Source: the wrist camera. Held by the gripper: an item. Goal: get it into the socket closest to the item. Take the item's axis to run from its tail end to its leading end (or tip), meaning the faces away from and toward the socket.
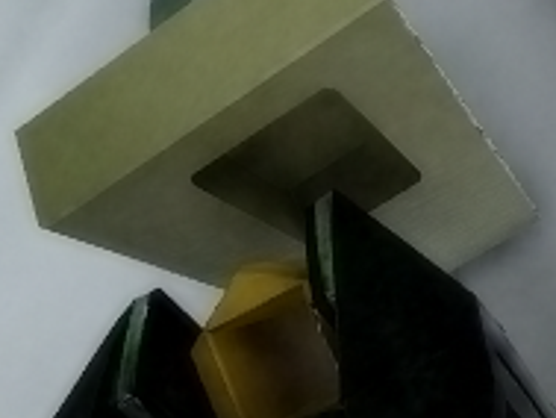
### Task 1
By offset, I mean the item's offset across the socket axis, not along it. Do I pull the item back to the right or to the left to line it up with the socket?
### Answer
right
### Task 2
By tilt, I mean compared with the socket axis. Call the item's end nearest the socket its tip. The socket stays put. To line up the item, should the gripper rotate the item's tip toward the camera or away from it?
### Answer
Rotate the tip 15° away from the camera.
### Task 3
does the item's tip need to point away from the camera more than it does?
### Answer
yes
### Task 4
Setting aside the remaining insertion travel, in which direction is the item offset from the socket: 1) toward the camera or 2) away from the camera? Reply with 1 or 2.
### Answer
2
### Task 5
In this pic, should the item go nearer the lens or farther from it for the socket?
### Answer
Nearer
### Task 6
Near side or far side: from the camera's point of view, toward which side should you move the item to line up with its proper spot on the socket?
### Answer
Near side
